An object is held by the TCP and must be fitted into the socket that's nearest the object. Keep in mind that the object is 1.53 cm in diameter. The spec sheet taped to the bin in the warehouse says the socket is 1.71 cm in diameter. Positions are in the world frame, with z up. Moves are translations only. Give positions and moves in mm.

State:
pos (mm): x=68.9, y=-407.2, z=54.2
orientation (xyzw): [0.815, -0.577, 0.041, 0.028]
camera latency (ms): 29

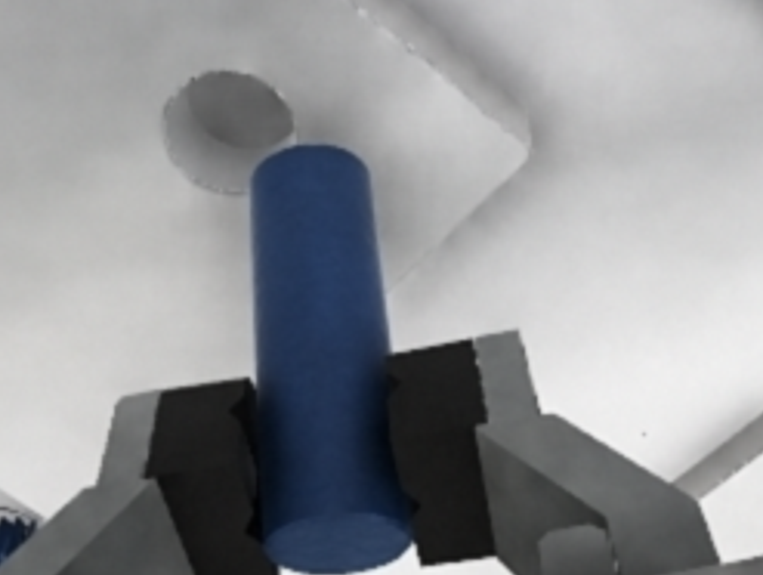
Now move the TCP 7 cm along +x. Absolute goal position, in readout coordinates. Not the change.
x=138.9, y=-407.2, z=54.2
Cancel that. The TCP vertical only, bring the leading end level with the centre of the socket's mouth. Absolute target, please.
x=68.9, y=-407.2, z=47.3
